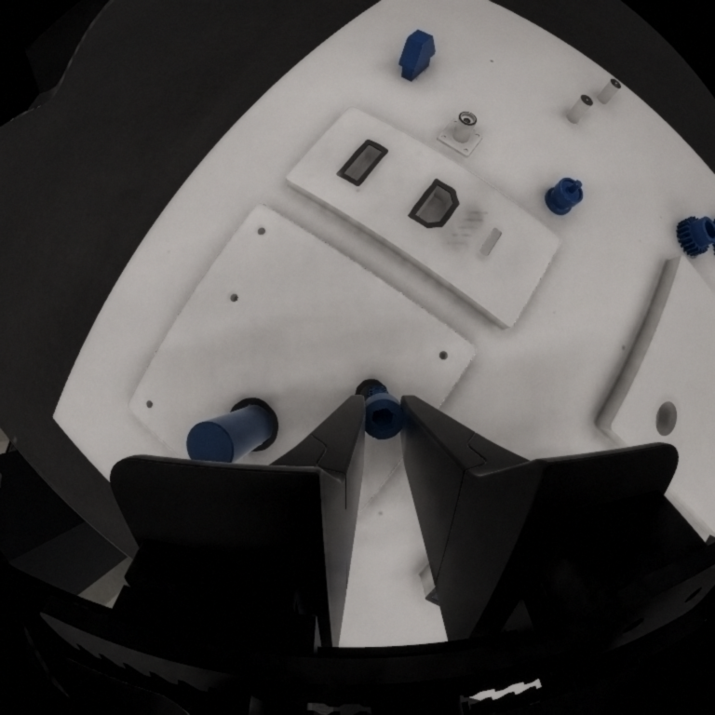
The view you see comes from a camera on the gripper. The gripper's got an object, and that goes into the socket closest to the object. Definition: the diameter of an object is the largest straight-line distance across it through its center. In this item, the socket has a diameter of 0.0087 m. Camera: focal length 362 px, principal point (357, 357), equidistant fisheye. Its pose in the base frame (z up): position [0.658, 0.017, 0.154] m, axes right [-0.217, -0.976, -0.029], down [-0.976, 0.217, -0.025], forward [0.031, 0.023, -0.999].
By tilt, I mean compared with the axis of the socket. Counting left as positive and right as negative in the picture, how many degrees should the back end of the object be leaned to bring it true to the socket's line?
2°

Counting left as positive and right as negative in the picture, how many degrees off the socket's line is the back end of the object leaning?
-2°

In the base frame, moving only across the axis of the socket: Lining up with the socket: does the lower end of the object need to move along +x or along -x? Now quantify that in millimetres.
+x, 0.1 mm
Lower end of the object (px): (377, 395)
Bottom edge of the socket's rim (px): (371, 407)

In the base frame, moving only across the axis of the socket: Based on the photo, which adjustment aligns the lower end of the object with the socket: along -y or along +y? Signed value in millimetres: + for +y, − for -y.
2.2
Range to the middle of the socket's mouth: 14.0 cm
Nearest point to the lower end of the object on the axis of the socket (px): (371, 396)

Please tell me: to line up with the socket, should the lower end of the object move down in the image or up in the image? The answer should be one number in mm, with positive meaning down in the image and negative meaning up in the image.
0.4

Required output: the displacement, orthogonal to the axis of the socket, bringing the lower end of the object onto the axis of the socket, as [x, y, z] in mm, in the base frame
[0.1, 2.2, 0.0]
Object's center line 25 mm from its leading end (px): (382, 416)
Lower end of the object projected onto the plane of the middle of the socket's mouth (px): (377, 394)
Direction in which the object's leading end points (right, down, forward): [0.00, -0.15, 0.99]

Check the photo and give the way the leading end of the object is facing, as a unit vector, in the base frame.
[0.18, -0.01, -0.98]

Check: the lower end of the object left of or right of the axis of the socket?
Right

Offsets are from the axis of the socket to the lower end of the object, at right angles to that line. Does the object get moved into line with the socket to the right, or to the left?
left

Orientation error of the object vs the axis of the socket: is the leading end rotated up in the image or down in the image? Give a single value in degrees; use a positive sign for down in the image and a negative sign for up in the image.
-10

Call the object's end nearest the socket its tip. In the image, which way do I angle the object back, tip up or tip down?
Tip down
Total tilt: 10°
